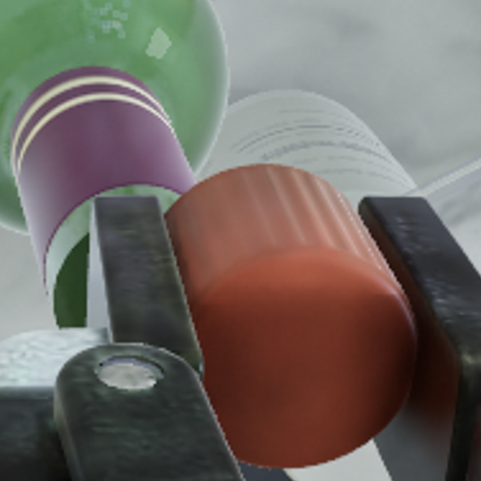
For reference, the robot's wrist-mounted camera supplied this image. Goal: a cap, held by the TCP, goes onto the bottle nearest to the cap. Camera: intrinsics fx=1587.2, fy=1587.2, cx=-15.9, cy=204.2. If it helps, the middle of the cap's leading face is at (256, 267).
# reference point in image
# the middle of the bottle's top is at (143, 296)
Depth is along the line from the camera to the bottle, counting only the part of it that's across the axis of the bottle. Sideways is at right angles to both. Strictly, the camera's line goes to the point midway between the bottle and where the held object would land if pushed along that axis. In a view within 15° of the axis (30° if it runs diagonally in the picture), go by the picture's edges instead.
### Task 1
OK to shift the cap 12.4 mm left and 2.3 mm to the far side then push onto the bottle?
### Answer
No. Swing the cap's tail end 3° right, pivoting on its leading end. Then make that move, and guide it straight on.
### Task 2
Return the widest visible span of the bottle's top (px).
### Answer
185
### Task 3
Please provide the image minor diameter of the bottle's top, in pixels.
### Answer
162
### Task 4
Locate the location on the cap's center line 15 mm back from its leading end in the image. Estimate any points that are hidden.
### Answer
(282, 333)
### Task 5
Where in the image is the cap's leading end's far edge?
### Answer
(293, 359)
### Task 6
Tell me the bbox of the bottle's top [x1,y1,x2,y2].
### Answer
[52, 212, 234, 377]
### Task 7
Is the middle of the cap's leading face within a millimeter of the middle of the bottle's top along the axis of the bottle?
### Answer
No
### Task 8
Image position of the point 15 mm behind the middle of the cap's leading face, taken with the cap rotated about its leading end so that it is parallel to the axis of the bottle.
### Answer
(290, 334)
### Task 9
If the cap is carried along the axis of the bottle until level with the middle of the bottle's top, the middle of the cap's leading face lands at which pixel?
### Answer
(239, 236)
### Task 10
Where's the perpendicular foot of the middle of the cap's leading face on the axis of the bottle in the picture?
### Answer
(155, 330)
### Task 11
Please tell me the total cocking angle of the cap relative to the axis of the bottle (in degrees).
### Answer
3
